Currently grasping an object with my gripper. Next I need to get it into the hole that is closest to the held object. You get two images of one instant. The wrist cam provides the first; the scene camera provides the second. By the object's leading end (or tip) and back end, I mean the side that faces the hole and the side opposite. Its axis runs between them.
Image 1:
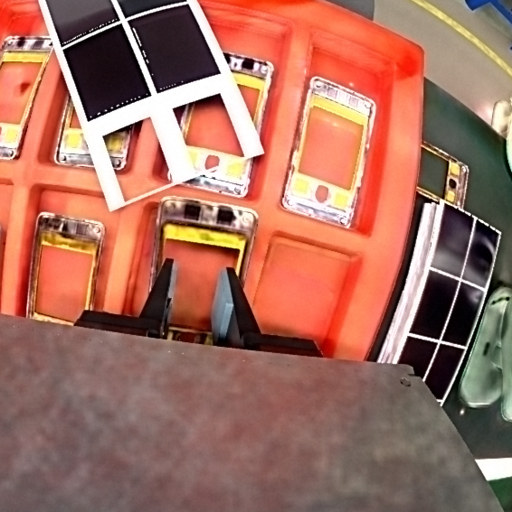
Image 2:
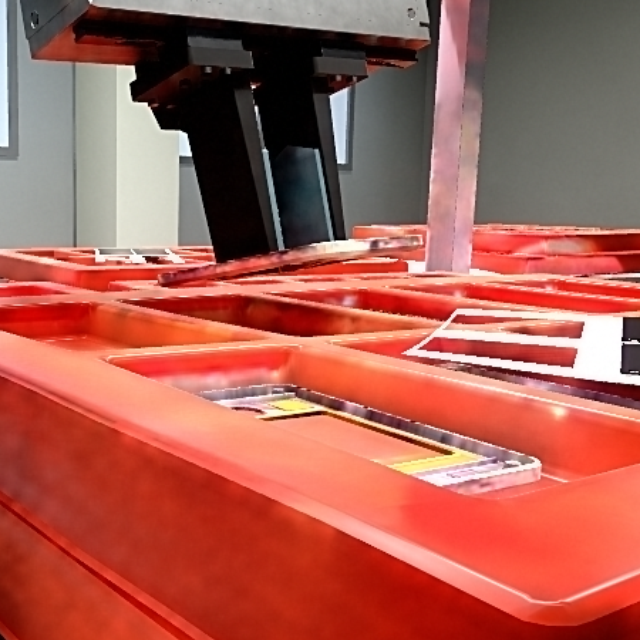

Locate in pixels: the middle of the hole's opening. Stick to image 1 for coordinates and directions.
(175, 315)

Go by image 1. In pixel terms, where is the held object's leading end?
(195, 289)

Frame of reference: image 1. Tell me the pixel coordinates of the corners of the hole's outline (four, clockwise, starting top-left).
(143, 199), (251, 223), (203, 411), (111, 392)

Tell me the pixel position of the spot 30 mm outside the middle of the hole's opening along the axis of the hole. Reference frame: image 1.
(171, 331)

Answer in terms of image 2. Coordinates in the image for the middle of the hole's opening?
(263, 312)

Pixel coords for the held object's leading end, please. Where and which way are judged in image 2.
(282, 269)

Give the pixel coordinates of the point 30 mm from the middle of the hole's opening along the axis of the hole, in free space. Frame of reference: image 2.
(265, 234)

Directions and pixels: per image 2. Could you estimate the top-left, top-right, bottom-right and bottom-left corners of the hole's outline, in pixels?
(112, 300), (237, 293), (445, 328), (300, 340)

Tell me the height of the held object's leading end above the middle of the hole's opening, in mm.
18

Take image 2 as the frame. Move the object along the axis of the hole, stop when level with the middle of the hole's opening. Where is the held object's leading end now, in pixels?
(280, 320)

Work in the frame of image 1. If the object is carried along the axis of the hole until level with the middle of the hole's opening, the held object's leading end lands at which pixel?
(195, 283)

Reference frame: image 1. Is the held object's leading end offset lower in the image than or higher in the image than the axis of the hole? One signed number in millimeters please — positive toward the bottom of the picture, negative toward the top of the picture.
-19

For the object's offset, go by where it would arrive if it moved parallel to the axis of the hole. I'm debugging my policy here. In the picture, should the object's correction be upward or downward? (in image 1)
Downward

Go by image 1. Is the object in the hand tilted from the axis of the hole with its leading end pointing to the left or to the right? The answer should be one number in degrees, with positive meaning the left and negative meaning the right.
+1

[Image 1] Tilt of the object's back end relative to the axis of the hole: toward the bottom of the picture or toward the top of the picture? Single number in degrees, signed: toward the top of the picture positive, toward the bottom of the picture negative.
-11

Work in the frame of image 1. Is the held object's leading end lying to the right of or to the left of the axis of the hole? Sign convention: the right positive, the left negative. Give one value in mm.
+12

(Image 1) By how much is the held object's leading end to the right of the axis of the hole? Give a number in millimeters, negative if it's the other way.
+12

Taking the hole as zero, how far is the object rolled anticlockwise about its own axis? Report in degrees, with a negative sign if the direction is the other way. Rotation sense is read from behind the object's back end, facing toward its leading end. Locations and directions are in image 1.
+3

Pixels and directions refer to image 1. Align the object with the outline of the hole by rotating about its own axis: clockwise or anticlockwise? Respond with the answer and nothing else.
Clockwise
